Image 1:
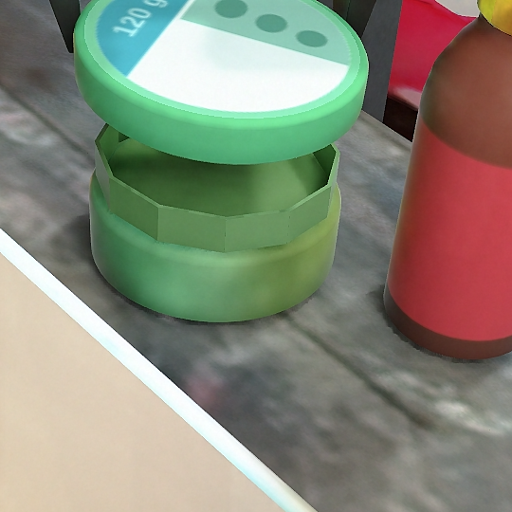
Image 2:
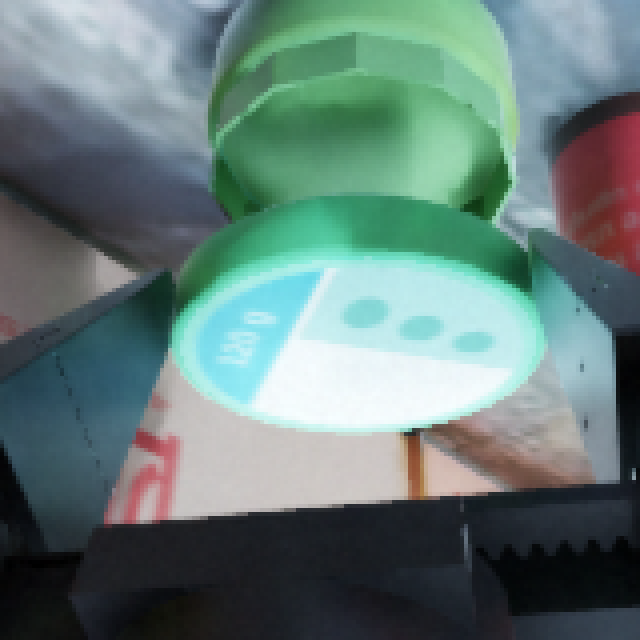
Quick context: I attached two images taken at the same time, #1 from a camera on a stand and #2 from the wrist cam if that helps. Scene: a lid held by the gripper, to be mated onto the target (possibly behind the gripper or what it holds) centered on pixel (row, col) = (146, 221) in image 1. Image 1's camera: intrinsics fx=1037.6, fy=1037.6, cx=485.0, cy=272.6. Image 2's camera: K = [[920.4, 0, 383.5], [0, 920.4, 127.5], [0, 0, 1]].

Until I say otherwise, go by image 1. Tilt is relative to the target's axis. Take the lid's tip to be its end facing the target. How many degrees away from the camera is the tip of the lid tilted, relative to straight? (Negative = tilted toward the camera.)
3°
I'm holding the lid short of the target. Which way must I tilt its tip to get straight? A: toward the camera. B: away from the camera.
A
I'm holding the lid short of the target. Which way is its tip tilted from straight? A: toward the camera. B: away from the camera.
B
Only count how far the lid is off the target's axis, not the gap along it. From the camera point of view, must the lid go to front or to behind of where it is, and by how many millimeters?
To behind, 8.2 mm
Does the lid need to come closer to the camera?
No.
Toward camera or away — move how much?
8.2 mm away from the camera.
